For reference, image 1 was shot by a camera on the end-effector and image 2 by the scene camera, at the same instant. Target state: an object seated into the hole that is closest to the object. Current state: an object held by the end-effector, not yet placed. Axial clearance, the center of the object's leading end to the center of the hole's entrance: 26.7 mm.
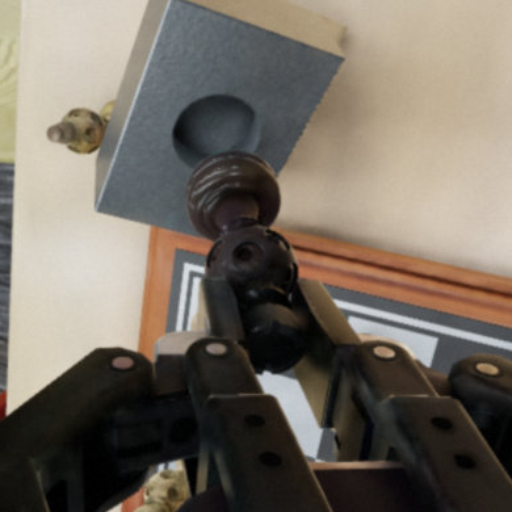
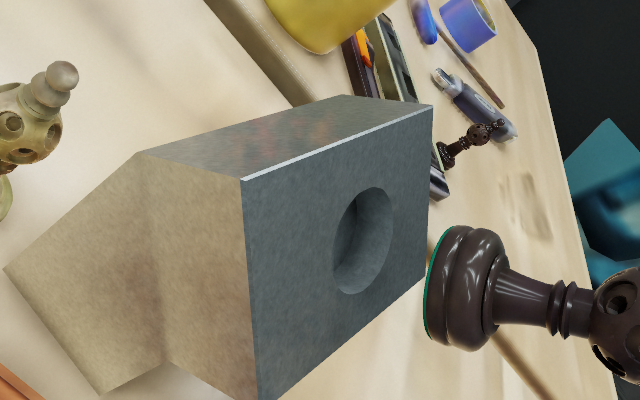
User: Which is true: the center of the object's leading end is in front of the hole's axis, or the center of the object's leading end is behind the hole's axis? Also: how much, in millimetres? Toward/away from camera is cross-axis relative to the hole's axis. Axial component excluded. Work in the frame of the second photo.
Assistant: 1 mm in front
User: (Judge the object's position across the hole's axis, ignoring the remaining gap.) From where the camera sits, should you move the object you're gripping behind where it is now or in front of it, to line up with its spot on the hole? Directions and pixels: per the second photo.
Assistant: Behind
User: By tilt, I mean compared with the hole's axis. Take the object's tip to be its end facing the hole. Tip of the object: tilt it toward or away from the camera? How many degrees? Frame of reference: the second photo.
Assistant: Away, 3°
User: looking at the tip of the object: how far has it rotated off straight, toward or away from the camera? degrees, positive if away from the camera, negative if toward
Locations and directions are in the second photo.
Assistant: -3°
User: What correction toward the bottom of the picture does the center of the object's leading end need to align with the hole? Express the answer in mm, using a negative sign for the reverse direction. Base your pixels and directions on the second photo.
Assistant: -4
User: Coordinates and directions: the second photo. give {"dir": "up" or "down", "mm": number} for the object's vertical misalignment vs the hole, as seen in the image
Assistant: {"dir": "down", "mm": 4}
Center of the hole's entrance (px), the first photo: [216, 135]
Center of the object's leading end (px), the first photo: [230, 189]
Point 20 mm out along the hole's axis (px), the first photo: [223, 167]
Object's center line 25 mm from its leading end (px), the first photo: [240, 231]
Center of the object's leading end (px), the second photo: [445, 282]
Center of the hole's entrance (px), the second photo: [364, 241]
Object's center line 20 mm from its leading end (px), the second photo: [526, 300]
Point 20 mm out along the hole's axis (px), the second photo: [428, 259]
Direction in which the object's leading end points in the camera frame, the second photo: [-0.84, -0.13, 0.53]
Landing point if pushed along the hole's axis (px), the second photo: [358, 254]
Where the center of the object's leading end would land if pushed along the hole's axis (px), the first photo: [220, 145]
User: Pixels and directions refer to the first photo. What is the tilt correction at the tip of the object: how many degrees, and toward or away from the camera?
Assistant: 6° toward the camera
